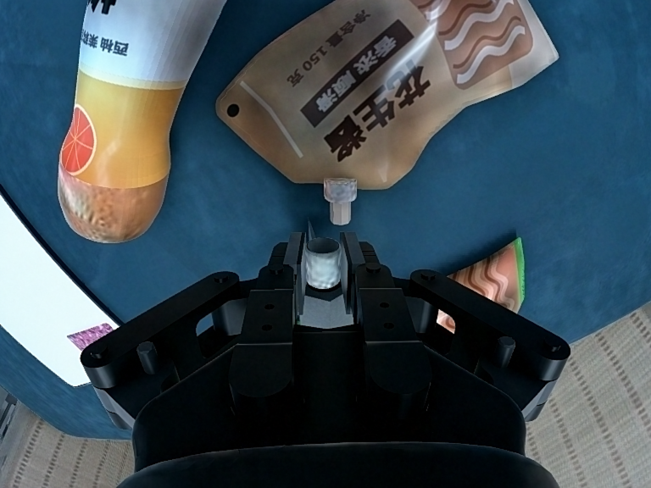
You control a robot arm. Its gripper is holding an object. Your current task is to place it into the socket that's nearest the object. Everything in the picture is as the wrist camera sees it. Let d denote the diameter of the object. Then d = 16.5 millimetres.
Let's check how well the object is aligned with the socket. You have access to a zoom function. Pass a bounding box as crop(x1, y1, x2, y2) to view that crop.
crop(250, 230, 370, 350)
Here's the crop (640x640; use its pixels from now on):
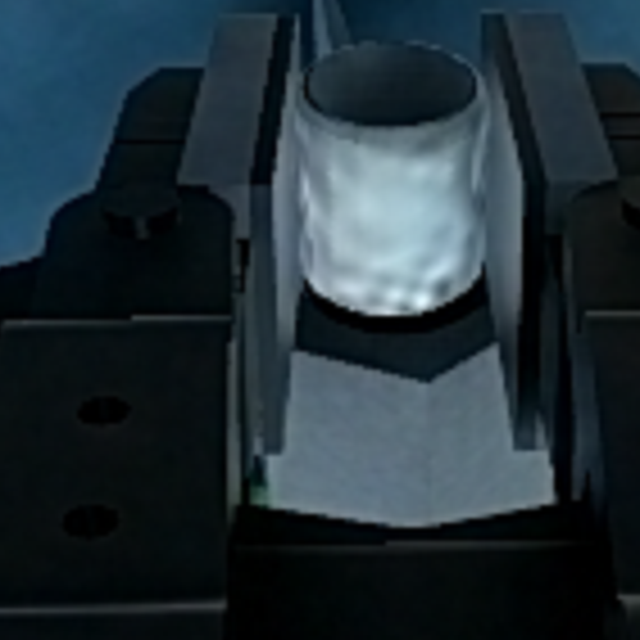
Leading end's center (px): (391, 266)
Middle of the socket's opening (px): (397, 266)
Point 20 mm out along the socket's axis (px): (394, 91)
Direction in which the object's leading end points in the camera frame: [0.00, 0.85, 0.52]
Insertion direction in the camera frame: [0.01, 0.82, 0.57]
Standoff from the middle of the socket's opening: 5.1 mm
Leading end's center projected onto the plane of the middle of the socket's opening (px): (392, 308)
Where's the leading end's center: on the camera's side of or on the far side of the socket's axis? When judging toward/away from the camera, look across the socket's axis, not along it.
Camera's side
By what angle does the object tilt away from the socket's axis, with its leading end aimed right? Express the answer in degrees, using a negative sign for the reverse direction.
-1
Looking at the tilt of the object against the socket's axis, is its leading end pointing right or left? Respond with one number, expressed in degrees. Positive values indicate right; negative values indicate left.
-1
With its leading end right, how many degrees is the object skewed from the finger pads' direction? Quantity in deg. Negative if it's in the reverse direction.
0
